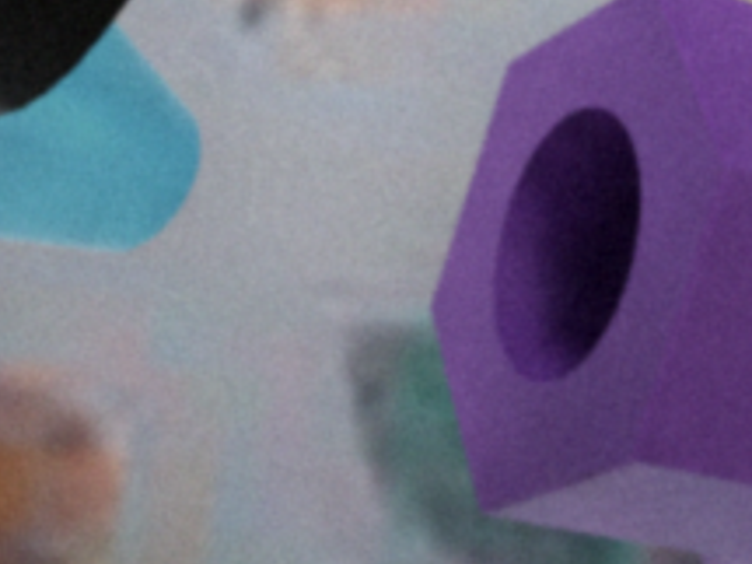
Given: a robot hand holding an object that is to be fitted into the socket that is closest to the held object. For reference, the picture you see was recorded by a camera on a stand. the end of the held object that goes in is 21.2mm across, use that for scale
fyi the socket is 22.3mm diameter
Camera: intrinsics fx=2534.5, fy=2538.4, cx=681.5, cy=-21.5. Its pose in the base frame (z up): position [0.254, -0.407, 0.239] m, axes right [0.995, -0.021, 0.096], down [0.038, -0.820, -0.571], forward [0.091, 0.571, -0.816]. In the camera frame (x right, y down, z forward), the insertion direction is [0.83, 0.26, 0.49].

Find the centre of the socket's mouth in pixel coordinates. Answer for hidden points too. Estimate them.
[564, 243]
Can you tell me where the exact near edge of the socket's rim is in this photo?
[633, 258]
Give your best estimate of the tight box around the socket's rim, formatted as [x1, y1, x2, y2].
[494, 107, 640, 383]
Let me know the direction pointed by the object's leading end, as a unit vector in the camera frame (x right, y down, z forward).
[0.67, 0.47, 0.58]
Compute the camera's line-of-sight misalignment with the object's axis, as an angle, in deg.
62°
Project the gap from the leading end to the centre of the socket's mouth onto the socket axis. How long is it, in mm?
35 mm
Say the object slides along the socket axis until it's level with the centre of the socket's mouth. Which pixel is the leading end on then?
[567, 280]
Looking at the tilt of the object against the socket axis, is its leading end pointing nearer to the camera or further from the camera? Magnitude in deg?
further, 9°
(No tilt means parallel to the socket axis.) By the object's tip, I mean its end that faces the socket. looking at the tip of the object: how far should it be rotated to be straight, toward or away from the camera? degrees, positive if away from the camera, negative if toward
-9°
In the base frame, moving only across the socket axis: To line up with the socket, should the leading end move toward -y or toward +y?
+y
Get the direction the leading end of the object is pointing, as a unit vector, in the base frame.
[0.73, -0.07, -0.67]
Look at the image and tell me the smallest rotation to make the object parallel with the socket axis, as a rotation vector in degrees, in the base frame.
[4, -14, 6]
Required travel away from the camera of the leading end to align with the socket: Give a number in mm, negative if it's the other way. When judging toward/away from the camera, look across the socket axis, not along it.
+2
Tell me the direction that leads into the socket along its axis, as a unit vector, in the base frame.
[0.88, 0.05, -0.47]
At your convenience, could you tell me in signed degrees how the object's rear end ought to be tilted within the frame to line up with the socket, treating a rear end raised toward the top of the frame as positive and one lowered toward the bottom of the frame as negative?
-13°
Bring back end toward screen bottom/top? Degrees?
Toward screen bottom, 13°
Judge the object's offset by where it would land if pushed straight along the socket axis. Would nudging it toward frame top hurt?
No
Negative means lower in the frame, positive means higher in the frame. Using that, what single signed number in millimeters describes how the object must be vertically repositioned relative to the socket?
+3 mm
